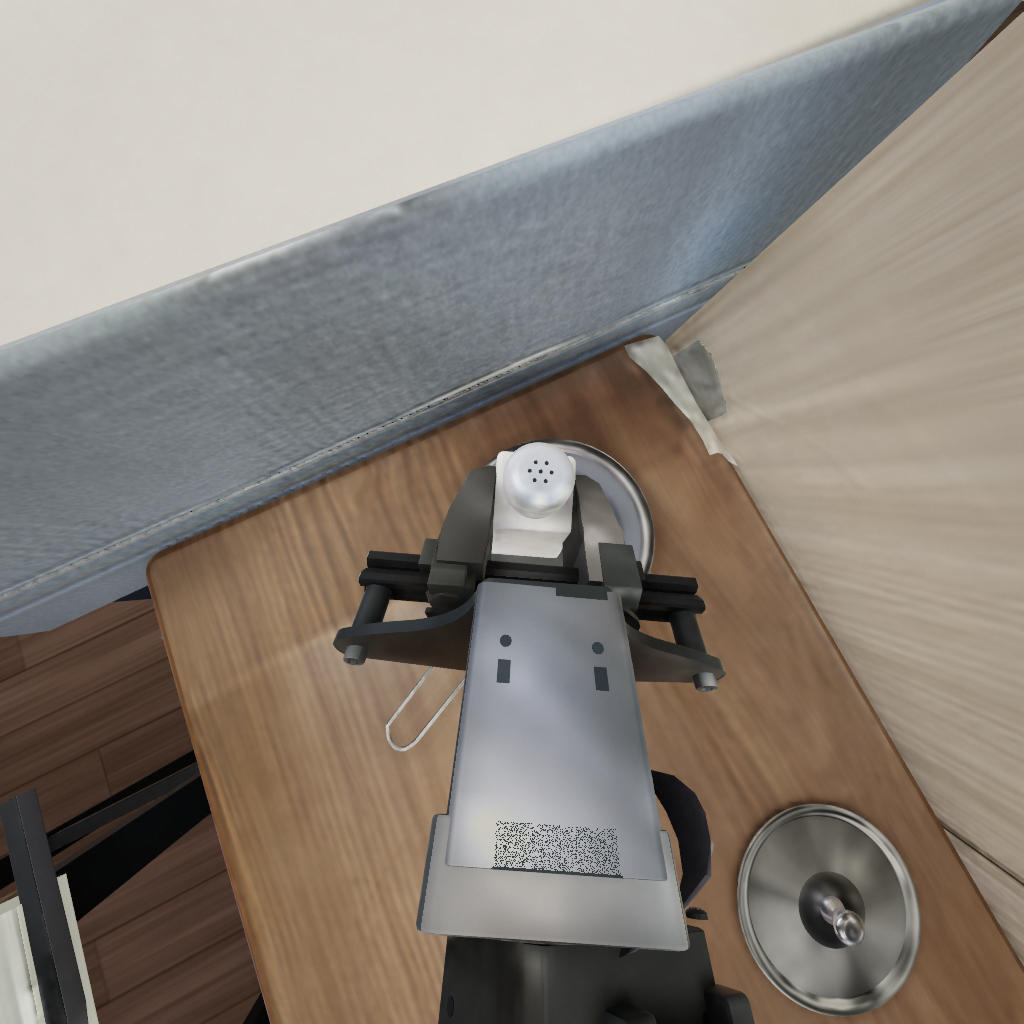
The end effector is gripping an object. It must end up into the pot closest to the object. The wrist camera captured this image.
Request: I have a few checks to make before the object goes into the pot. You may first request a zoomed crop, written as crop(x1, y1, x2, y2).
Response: crop(240, 300, 730, 790)
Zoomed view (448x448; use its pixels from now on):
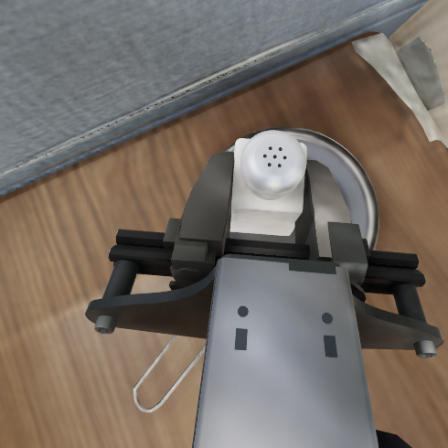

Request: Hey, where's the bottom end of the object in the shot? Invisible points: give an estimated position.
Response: x=260, y=202

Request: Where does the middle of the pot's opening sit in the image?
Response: x=287, y=214

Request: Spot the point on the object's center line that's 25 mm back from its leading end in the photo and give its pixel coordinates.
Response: x=264, y=192

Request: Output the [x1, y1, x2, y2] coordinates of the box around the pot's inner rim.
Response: [202, 132, 372, 302]

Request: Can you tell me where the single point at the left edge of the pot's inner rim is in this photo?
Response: x=201, y=214

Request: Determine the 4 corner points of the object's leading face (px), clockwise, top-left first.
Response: x=232, y=170, x=293, y=175, x=290, y=236, x=226, y=231

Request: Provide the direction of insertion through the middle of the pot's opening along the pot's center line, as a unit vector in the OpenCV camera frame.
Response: [0.00, 0.16, 0.99]

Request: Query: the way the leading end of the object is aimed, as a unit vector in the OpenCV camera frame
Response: [-0.02, 0.23, 0.97]

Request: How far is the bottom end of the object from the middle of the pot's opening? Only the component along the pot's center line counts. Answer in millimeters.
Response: Can't tell exactly from nearly end-on: probably 1 to 20 mm. A look from the side would settle it.

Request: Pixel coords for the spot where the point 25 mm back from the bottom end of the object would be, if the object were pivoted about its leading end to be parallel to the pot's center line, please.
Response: x=262, y=195

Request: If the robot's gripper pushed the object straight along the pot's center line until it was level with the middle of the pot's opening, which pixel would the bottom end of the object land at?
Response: x=260, y=203

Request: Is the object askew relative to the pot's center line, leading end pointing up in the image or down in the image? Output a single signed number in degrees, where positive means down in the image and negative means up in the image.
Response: 4

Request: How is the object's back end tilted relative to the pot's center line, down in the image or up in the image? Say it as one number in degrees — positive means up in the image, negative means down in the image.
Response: 4

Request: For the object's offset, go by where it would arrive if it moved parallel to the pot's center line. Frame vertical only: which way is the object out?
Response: Toward the top

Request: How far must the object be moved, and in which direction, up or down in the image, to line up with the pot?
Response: 5.8 mm down

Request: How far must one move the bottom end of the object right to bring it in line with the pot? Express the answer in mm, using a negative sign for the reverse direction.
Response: 14.7

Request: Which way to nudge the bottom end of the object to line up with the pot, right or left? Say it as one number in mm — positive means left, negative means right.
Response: -14.7

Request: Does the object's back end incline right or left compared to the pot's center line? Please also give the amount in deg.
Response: 1° right

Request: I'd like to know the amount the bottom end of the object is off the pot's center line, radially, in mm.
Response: 15.8
